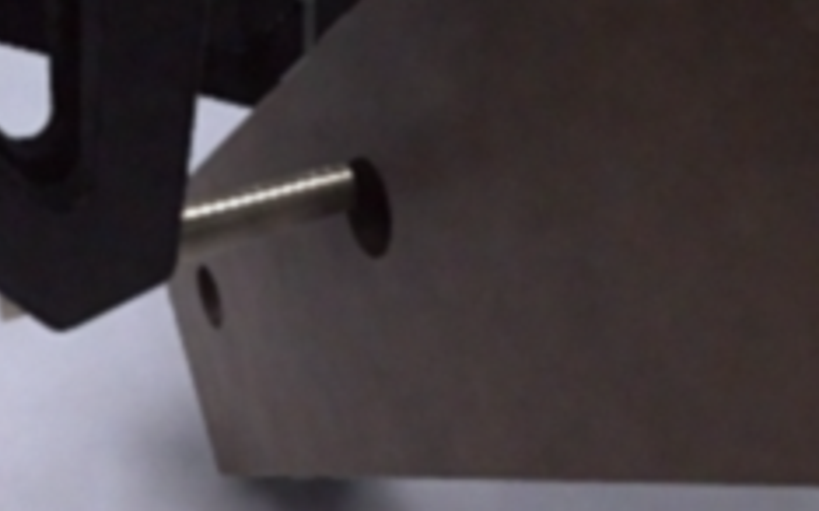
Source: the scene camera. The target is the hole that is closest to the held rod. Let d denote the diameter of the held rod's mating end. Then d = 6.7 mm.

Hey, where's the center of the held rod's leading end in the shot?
(347, 185)
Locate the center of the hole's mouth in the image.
(367, 208)
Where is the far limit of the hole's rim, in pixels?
(346, 213)
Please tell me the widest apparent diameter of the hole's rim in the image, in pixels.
104
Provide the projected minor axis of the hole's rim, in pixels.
44
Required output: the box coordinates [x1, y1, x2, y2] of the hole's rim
[343, 156, 391, 258]
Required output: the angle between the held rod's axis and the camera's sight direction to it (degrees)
68
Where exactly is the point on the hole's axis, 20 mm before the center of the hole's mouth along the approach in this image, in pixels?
(195, 258)
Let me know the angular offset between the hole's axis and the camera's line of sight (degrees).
66
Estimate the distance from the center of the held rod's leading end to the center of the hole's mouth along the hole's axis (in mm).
2.3
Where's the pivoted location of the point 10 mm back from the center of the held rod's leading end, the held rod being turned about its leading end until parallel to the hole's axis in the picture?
(260, 210)
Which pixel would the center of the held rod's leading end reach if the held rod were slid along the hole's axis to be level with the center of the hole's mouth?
(367, 179)
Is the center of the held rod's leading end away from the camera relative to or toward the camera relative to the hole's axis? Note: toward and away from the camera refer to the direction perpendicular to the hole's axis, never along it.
toward
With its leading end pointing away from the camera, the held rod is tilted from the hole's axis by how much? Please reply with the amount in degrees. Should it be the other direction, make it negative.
-1
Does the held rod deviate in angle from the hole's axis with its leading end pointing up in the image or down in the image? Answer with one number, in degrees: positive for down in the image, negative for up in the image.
0
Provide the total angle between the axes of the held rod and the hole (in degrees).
1
